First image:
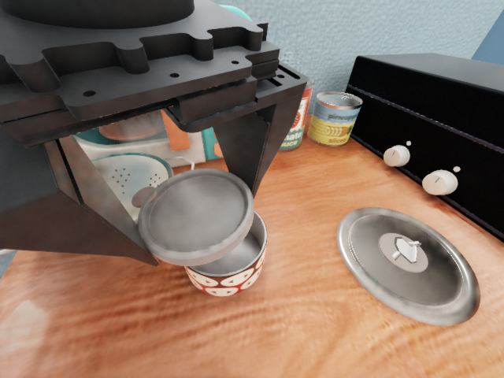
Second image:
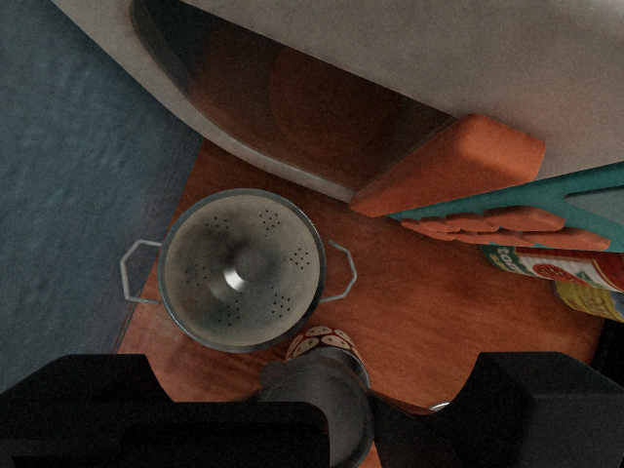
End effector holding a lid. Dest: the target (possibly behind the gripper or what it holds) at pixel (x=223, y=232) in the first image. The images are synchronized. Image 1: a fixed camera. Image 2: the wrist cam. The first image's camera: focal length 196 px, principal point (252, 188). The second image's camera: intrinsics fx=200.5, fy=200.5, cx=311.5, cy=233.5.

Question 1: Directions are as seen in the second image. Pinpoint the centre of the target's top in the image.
(326, 390)
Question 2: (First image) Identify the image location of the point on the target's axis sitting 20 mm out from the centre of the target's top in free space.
(220, 214)
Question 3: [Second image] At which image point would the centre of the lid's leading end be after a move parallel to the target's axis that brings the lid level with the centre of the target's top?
(311, 382)
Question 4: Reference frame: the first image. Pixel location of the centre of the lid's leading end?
(200, 213)
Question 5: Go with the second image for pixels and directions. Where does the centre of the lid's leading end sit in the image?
(313, 410)
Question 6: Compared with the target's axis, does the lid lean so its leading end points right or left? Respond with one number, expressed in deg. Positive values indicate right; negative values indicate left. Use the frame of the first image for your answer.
4
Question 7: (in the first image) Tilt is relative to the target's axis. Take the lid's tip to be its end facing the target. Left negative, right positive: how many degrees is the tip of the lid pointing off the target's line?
4°
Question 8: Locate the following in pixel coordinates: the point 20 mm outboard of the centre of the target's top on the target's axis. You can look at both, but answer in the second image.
(331, 417)
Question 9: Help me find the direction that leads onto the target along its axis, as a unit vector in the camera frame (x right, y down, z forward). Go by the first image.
[-0.03, 0.74, 0.68]
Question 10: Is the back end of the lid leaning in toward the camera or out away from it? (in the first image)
toward
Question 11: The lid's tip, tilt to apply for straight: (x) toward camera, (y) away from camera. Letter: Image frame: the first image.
x
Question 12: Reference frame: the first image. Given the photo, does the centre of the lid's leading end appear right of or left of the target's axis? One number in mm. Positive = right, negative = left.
-12.3
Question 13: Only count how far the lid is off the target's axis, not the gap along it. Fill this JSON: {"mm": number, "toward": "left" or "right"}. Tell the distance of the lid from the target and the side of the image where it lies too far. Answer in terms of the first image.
{"mm": 12.3, "toward": "left"}
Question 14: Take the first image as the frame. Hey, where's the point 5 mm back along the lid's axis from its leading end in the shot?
(198, 208)
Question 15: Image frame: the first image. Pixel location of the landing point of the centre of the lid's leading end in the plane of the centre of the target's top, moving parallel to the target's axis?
(205, 234)
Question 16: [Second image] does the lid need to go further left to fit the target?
no
